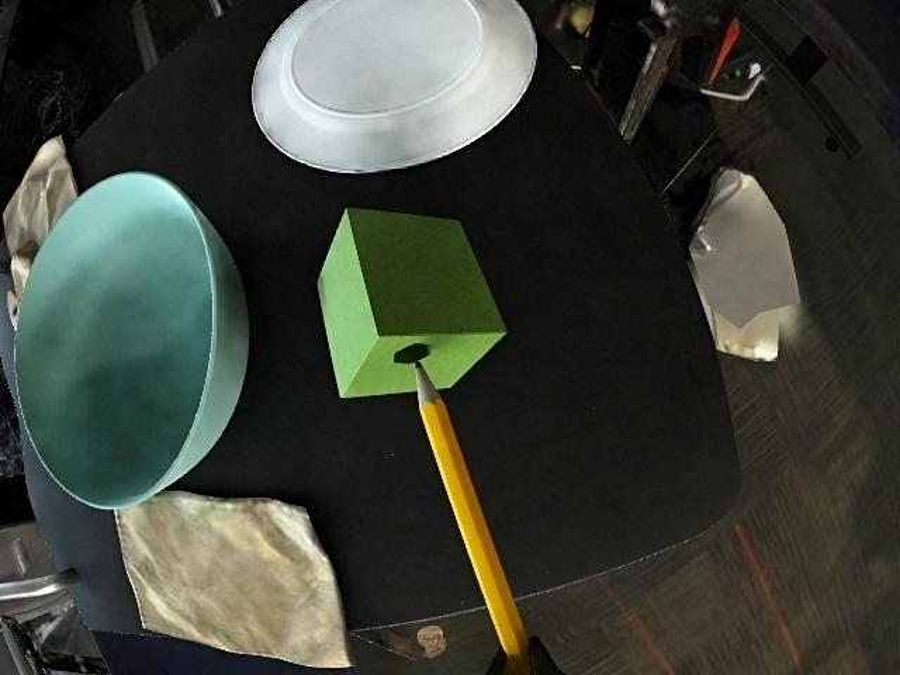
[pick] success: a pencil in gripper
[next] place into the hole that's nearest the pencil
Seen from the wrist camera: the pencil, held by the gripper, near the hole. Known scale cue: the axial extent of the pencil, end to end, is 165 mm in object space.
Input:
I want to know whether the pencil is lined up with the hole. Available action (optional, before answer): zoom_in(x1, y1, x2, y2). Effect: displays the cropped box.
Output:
zoom_in(320, 300, 480, 460)
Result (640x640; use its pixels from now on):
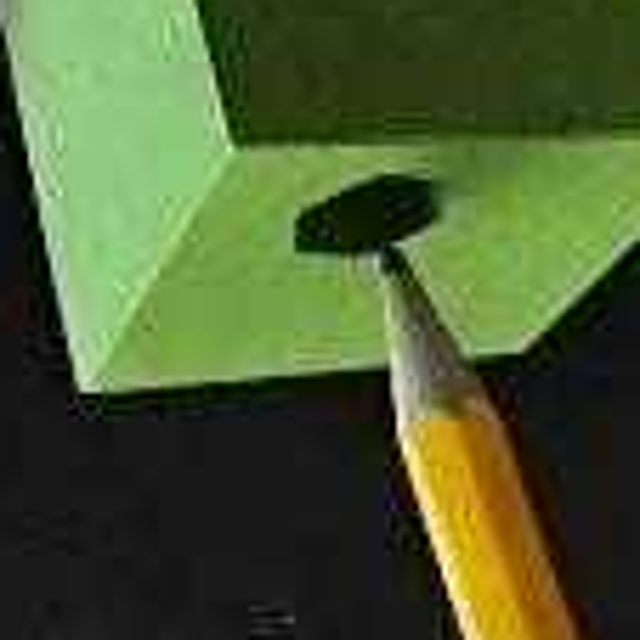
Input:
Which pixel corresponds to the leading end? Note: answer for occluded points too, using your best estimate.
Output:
(388, 247)
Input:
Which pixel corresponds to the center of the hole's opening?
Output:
(372, 217)
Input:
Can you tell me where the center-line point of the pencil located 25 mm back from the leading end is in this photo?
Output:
(490, 553)
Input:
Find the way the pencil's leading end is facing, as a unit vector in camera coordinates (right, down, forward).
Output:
[-0.32, -0.89, 0.34]
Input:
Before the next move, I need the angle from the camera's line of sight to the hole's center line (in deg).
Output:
65 degrees
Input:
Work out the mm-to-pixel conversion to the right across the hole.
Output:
12.7
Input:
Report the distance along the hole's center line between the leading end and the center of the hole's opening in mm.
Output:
4.0 mm
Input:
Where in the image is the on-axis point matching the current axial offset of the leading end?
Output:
(385, 262)
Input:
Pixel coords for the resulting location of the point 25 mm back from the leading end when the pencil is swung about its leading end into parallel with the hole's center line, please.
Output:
(484, 549)
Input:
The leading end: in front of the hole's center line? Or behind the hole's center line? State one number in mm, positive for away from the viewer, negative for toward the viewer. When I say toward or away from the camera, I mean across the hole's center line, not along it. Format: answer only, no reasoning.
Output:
-2.6
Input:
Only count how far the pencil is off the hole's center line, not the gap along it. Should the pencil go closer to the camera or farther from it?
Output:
Farther
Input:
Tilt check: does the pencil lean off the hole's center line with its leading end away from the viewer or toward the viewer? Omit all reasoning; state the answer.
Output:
toward
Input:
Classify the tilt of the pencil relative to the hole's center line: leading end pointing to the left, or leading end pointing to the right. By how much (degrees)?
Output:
left, 1 degree
